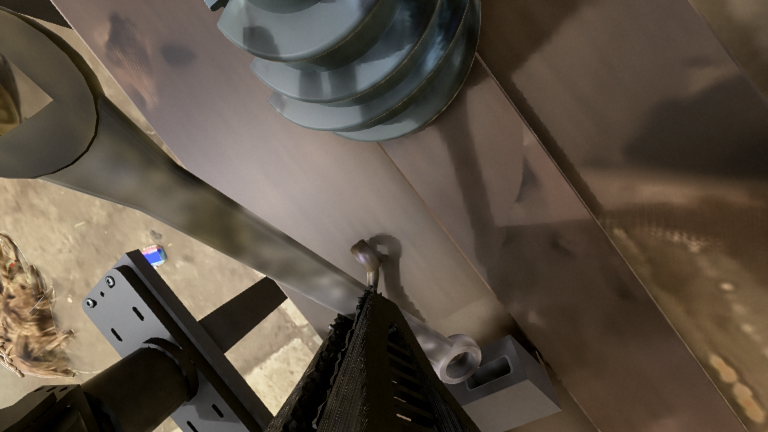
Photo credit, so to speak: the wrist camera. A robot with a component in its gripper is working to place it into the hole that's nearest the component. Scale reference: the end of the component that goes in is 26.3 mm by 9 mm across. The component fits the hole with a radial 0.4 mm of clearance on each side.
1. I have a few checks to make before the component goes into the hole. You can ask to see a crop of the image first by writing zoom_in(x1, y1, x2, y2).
zoom_in(410, 282, 560, 432)
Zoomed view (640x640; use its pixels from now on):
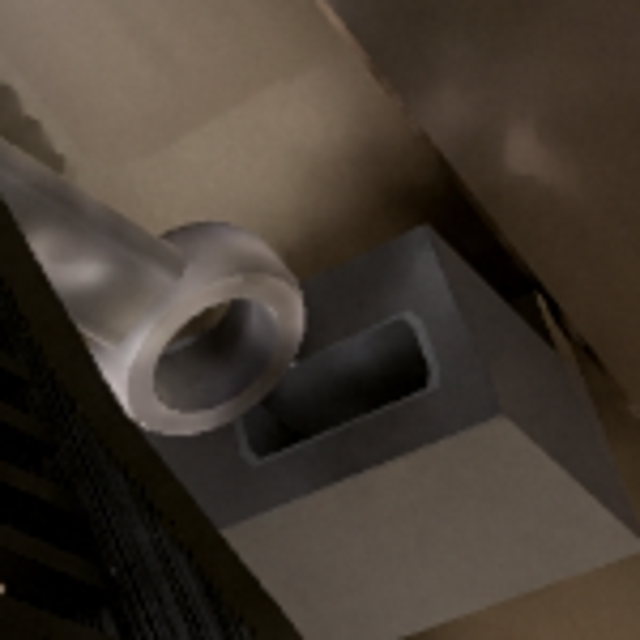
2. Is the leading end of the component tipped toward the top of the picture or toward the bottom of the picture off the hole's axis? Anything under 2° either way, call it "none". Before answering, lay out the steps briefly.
Leading end at [257, 361]
30 mm back along its center line: [113, 279]
If it were straight, that would be at [119, 248]
The difference has a component of 28.2 px toward the bottom of the picture
At about 8.75 px/mm, that's 28.2 / 8.75 = 3.2 mm
Its tail end leans asin(3.2 / 30) = 6° that way, so its leading end points toward the top of the picture
Answer: up
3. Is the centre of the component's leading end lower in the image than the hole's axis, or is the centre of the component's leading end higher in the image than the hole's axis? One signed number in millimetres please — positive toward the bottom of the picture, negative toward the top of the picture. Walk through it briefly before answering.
Leading end at [257, 361], hole at [330, 388]
Gap along the axis ≈ 15.5 mm
Pushed straight in, it lands at [320, 413]
Its miss has a component of 25.3 px toward the bottom of the picture
Scale that way ≈ 7.73 px/mm
Offset = 25.3 / 7.73 = 3.3 mm
Answer: 3.3
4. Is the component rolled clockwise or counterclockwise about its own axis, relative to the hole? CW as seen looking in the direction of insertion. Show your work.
Across its leading end, its midline runs from [226, 395] to [288, 327]
Matched to the hole, that would run from [219, 380] to [296, 341]
So it's rolled about 20° counterclockwise
Answer: counterclockwise
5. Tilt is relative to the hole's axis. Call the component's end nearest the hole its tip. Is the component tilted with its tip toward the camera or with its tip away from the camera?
It's tilted 3° with its tip away from the camera.
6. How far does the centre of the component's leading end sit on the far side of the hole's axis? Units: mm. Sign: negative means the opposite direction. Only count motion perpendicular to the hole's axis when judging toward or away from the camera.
-0.8
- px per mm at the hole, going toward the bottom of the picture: 7.7
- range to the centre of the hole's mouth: 20.4 cm
